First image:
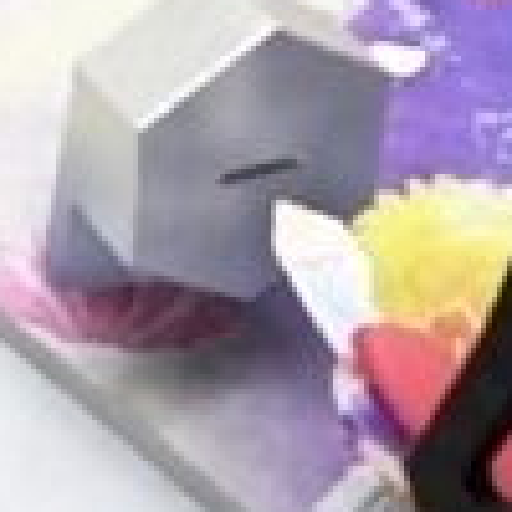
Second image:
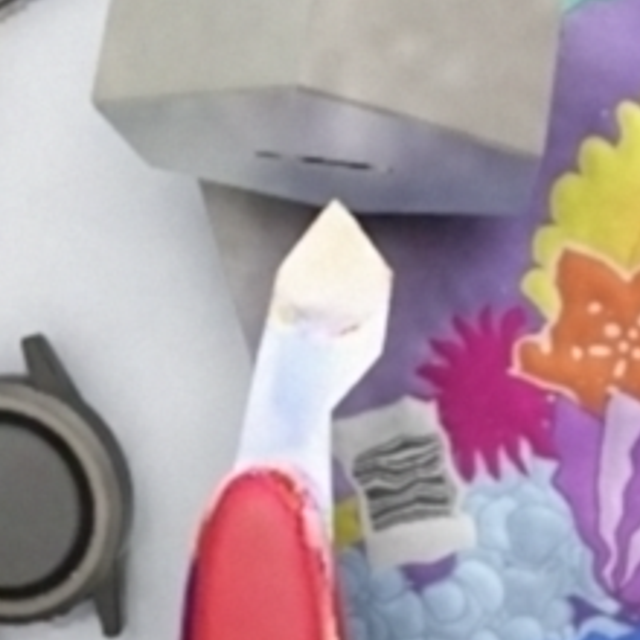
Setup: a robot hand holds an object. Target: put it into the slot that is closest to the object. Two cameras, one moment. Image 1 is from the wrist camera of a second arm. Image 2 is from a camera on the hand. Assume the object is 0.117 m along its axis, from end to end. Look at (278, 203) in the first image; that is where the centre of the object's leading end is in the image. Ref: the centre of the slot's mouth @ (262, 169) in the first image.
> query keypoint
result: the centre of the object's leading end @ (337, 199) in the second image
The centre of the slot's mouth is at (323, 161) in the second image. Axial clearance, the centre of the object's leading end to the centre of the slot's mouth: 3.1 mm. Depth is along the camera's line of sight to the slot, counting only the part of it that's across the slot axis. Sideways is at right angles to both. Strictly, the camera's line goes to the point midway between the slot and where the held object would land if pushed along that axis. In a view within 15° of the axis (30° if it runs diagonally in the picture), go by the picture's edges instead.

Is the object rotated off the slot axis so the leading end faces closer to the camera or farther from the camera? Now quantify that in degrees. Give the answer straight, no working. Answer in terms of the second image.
Closer, 8.9°
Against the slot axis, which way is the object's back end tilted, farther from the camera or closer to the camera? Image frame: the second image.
Farther
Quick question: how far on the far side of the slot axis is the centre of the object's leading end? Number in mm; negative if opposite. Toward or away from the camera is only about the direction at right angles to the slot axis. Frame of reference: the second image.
4.8
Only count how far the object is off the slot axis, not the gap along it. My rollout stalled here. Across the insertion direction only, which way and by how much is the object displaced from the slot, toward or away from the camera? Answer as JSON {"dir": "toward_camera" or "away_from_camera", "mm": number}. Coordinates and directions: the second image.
{"dir": "away_from_camera", "mm": 4.8}
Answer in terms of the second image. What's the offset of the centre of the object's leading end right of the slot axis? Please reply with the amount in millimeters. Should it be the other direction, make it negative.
2.2
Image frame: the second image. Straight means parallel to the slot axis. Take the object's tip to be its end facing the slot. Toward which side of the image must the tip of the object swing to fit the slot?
Right
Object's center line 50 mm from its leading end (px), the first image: (455, 421)
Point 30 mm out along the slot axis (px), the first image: (360, 273)
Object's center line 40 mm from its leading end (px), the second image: (314, 540)
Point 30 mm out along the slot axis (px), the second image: (281, 425)
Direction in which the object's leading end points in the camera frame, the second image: [0.07, -0.96, -0.26]
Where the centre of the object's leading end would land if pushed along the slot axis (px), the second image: (341, 173)
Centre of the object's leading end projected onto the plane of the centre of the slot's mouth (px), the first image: (269, 193)
